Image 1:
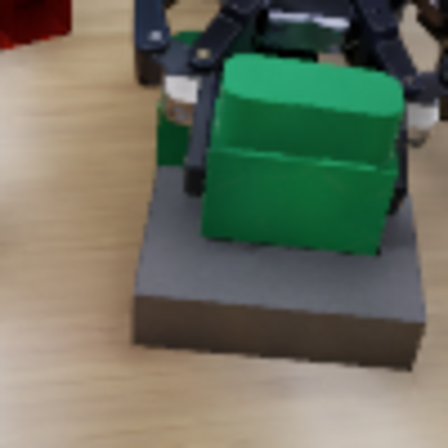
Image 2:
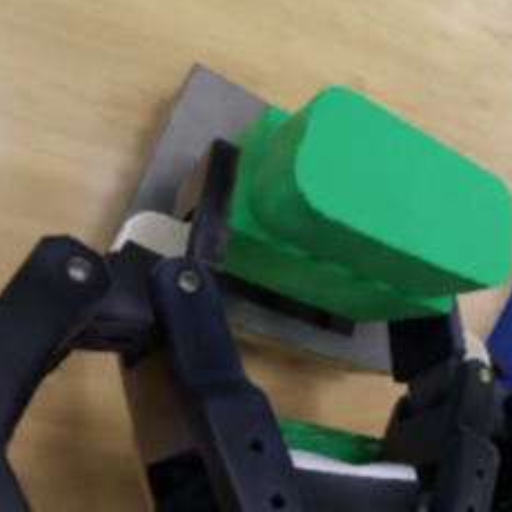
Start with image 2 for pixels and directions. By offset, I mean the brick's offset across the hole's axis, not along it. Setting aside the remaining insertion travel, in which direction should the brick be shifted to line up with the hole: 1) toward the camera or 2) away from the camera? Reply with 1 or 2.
1
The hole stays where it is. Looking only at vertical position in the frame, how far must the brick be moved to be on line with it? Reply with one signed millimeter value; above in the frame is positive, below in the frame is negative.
-2.2 mm
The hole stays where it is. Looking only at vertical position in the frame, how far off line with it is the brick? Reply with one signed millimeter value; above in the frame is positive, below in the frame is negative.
+2.2 mm
